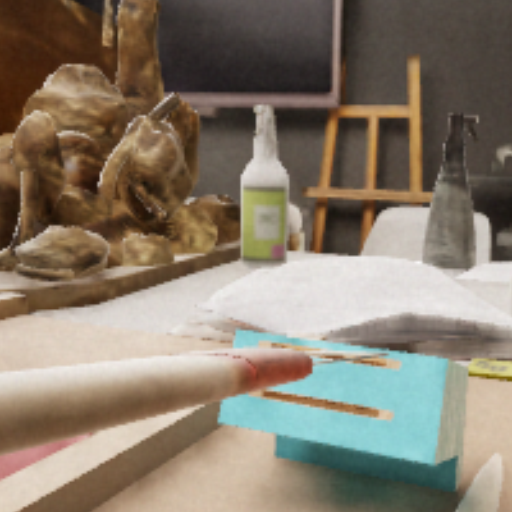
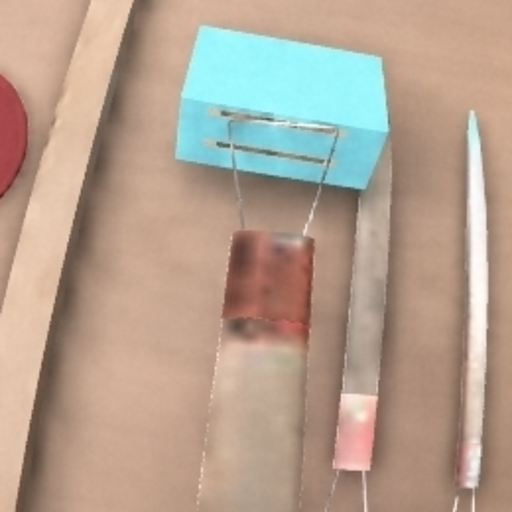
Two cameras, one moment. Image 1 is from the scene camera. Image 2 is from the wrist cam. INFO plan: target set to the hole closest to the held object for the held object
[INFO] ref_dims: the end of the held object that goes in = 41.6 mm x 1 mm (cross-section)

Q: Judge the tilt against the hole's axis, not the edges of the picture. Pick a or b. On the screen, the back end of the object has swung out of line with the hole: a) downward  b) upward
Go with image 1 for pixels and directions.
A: a

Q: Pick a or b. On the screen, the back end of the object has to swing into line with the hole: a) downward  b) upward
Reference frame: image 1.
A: b

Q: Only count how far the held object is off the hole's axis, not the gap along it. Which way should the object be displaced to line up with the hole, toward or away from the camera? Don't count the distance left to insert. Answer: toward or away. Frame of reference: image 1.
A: away

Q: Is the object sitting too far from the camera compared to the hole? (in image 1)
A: No

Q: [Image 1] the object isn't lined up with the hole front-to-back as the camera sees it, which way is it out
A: forward, toward the camera

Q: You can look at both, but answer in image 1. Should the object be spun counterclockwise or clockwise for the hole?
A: Clockwise

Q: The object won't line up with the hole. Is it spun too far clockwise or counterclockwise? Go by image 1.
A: It's spun 7° too far counterclockwise.
